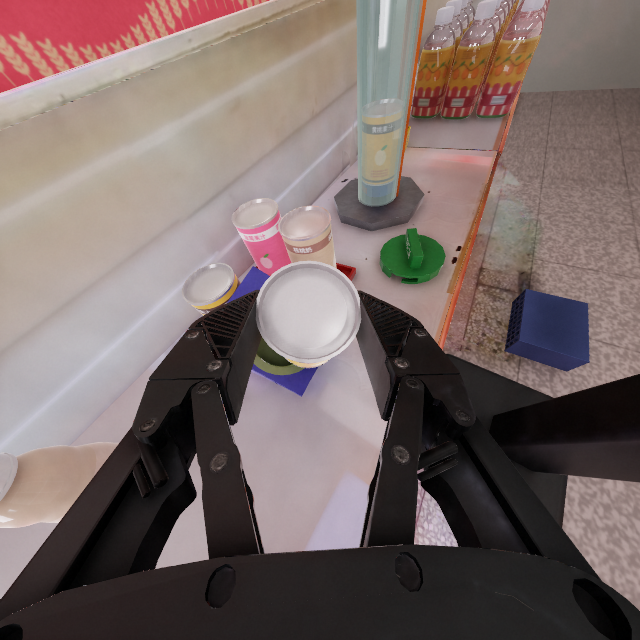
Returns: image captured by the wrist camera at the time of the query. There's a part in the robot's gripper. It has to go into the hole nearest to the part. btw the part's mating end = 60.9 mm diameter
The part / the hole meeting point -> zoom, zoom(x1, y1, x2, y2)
zoom(200, 230, 370, 400)
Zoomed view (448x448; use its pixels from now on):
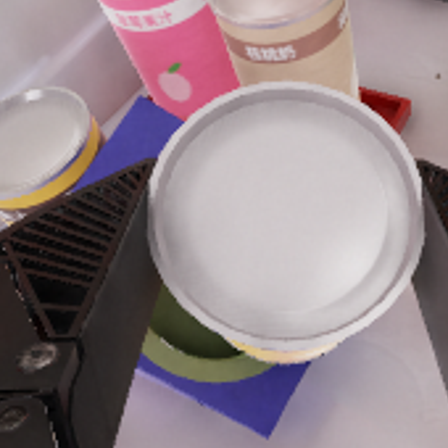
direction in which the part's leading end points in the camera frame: [-0.05, 0.25, 0.97]

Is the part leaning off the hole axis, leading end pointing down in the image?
yes
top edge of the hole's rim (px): [223, 190]
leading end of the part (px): [286, 281]

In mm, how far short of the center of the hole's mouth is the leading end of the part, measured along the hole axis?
Hard to tell when looking along the axis: probably 0 to 15 mm. A look from the side would help.
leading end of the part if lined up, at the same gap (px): [222, 271]
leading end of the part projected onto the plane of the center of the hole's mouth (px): [283, 282]
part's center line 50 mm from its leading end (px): [286, 251]

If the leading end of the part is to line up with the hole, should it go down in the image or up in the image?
up

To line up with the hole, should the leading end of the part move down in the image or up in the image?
up
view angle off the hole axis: 7°
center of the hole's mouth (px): [221, 273]

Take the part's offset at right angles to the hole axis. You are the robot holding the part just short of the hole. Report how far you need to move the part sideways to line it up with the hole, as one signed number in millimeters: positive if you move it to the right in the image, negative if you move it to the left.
-24 mm
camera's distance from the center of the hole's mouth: 22.0 cm
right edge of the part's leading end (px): [366, 280]
